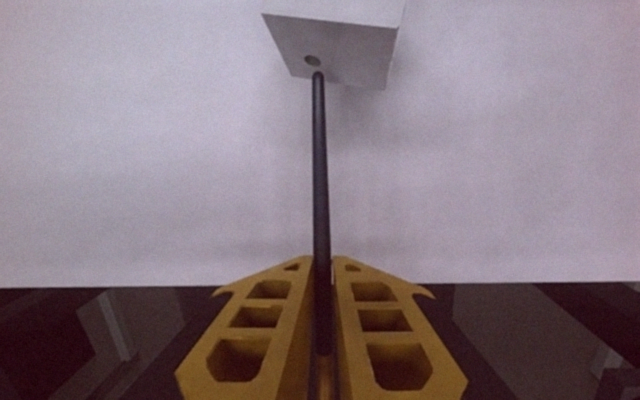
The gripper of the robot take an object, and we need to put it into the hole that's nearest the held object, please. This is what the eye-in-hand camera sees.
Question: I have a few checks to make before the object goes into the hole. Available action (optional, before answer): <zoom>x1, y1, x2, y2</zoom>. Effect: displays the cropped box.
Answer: <zoom>260, 20, 370, 130</zoom>
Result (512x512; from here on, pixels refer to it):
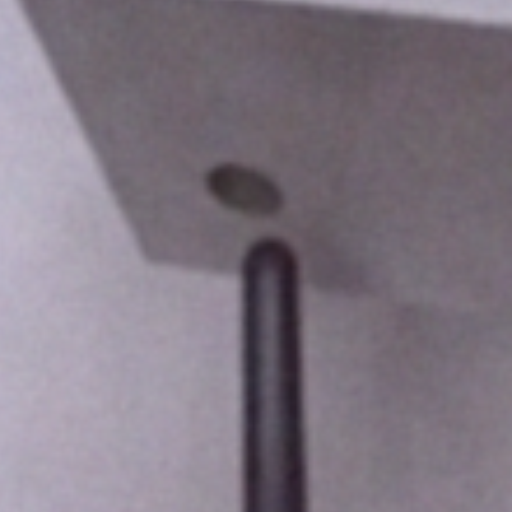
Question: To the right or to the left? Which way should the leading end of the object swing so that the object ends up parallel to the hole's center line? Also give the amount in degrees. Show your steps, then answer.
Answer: Leading end at [269, 240]
10 mm back along its center line: [272, 374]
If it were straight, that would be at [237, 364]
The difference has a component of 36.4 px to the right
At about 12.92 px/mm, that's 36.4 / 12.92 = 2.8 mm
Its back end leans asin(2.8 / 10) = 16° that way, so its leading end points to the left
So: 16° right
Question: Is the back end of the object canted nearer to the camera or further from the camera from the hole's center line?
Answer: Further
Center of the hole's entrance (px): [244, 191]
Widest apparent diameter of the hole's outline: 83 px
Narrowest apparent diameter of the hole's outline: 46 px
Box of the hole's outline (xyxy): [205, 164, 283, 216]
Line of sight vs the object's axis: 68°
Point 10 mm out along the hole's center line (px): [213, 315]
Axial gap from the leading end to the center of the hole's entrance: 3.2 mm
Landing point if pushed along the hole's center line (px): [279, 201]
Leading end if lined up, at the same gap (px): [234, 230]
